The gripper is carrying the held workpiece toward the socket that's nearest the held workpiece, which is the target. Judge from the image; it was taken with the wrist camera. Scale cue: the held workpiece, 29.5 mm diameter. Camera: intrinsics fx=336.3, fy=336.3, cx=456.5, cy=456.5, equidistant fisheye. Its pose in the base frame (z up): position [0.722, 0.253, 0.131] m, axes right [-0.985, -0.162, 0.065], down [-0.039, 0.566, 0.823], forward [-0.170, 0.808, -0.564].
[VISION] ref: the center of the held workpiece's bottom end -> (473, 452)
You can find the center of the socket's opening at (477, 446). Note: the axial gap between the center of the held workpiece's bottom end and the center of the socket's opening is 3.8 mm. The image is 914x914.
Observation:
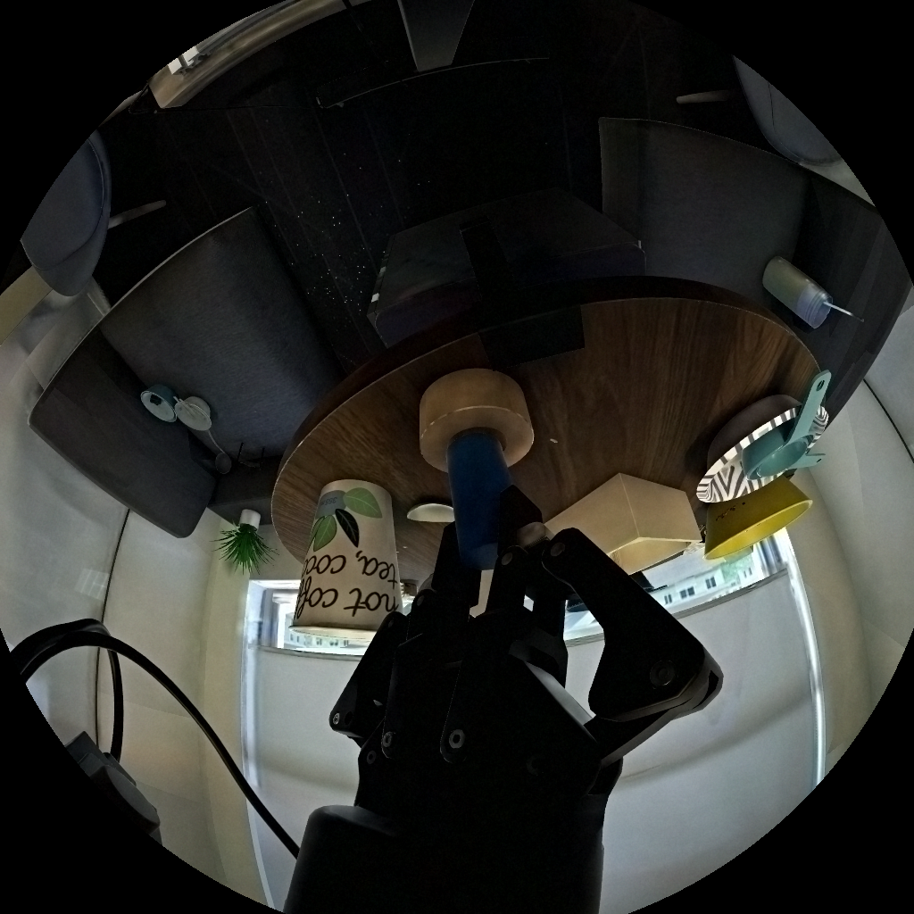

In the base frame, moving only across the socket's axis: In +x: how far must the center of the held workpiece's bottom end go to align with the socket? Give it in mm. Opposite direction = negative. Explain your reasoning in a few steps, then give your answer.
Move right ≈ 2.2 mm, along [-0.96, -0.27, 0.00]
Move away from the camera ≈ 0.0 mm, along [-0.27, 0.96, 0.00]
x: 2.2 × -0.96 + 0.0 × -0.27 = -2.1 mm
So: -2.1

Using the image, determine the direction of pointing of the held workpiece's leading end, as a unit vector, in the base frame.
[0.04, 0.12, -0.99]

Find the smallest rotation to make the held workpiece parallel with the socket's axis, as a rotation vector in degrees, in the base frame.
[-7, 2, 0]

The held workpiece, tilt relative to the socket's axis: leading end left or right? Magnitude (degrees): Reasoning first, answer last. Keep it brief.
Leading end at (473, 452)
50 mm back along its center line: (491, 537)
If it were straight, that would be at (483, 543)
The difference has a component of 8.2 px right
At about 2.26 px/mm, that's 8.2 / 2.26 = 3.6 mm
Its tail end leans asin(3.6 / 50) = 4° that way, so its leading end points left
So: 4° left

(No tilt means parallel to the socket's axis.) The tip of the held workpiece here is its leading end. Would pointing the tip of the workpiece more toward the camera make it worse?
No

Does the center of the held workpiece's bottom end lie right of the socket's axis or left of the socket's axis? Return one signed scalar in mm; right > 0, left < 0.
-2.2

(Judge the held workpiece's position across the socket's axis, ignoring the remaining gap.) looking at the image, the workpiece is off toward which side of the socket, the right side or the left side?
the left side
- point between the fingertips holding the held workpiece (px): (491, 518)
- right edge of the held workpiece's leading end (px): (501, 447)
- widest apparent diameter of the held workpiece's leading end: 56 px
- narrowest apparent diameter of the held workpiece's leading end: 37 px
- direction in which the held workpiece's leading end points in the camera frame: [-0.12, -0.75, 0.65]
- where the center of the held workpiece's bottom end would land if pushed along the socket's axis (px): (473, 446)
